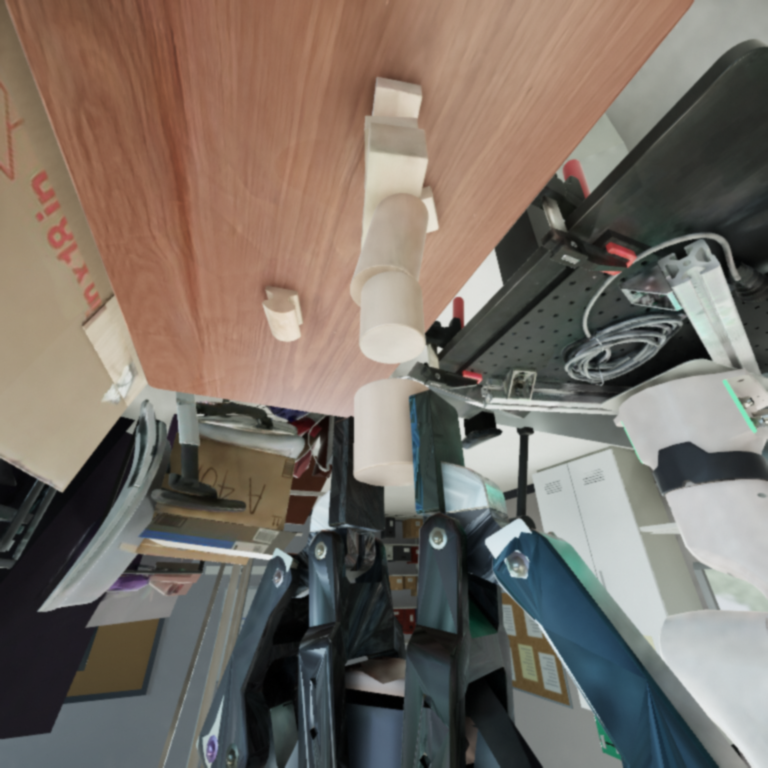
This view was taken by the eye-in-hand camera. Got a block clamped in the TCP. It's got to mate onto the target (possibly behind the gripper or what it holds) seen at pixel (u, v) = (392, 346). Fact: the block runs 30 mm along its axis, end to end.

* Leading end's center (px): [392, 396]
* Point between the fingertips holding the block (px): [394, 413]
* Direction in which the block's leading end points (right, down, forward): [-0.03, -0.87, 0.49]
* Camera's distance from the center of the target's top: 15.1 cm
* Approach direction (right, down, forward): [-0.01, -0.87, 0.49]
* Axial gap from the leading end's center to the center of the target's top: 28.0 mm
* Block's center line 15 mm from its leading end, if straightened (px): [393, 435]
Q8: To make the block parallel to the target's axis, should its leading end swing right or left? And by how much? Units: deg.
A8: 1° right
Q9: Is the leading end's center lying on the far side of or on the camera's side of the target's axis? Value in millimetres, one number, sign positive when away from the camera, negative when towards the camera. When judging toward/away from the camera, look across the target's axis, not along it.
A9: -7.0
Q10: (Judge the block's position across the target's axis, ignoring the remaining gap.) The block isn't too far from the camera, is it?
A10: No, it isn't.
